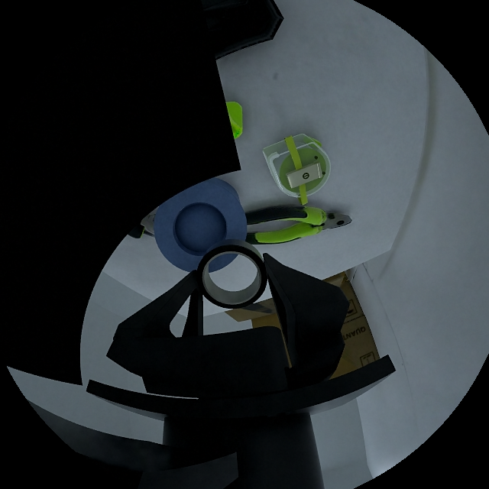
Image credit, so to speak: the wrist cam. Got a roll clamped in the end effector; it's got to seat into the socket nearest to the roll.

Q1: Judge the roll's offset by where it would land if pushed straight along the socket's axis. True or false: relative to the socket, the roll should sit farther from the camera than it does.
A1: False

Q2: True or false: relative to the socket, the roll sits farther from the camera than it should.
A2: True

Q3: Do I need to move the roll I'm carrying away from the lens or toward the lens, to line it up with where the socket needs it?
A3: I need to move it toward the lens.

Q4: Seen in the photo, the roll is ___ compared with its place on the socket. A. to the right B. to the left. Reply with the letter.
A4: A

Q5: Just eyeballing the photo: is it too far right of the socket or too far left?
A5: It's too far right.

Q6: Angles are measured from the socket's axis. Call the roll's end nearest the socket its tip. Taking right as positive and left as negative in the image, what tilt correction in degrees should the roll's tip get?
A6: -9°
